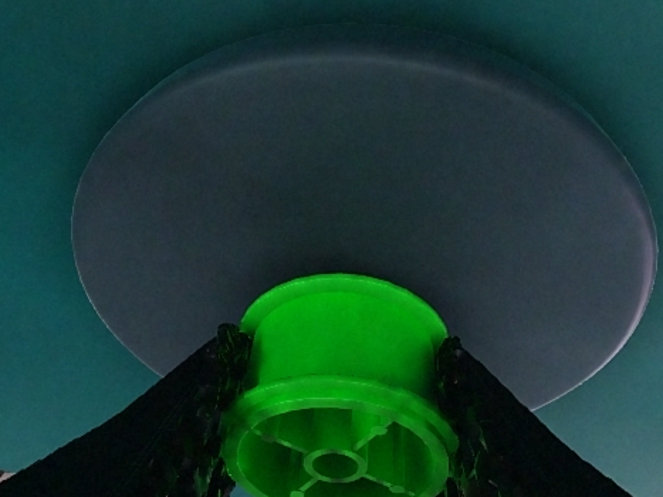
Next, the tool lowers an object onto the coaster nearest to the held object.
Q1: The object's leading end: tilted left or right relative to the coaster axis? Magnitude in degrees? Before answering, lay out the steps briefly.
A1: Leading end at [343, 343]
20 mm back along its center line: [335, 455]
If it were straight, that would be at [333, 461]
The difference has a component of 1.8 px right
At about 7.16 px/mm, that's 1.8 / 7.16 = 0.3 mm
Its tail end leans asin(0.3 / 20) = 1° that way, so its leading end points left
=> Left, 1°
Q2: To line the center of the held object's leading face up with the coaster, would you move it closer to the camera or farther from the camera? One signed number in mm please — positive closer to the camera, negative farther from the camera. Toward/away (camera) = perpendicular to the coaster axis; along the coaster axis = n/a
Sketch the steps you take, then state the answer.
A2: Leading end at [343, 343], coaster at [353, 316]
Gap along the axis ≈ 9.0 mm
Pushed straight on, it lands at [346, 300]
Its miss has a component of 15.9 px closer to the camera
Scale that way ≈ 3.51 px/mm
Offset = 15.9 / 3.51 = 4.5 mm
=> -4.5
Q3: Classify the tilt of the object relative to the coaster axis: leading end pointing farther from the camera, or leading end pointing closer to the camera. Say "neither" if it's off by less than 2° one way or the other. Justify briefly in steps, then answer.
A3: If it were straight, the object would be seen about 55° from end-on
It's seen about 50° from end-on
Its tail end leans 55 - 50 = 5° closer to the camera, so its leading end points farther from the camera
=> Farther
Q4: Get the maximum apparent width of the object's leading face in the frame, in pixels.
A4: 209 px
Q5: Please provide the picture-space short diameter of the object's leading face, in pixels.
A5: 137 px
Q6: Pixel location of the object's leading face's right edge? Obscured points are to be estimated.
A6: [447, 350]
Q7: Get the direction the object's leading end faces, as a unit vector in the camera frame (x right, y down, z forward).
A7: [0.06, -0.62, 0.78]
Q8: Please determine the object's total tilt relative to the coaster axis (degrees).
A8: 5°
